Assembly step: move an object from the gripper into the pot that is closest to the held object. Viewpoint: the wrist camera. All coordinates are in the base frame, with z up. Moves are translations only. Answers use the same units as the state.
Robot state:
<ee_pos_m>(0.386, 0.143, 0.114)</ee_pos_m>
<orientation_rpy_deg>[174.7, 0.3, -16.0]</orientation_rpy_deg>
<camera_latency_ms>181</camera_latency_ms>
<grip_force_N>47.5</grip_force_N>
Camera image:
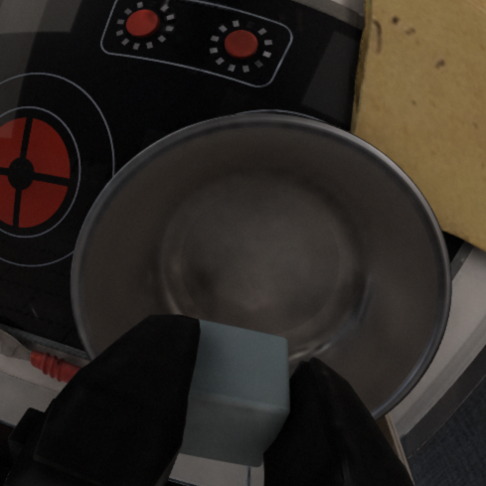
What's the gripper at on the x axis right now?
0.386
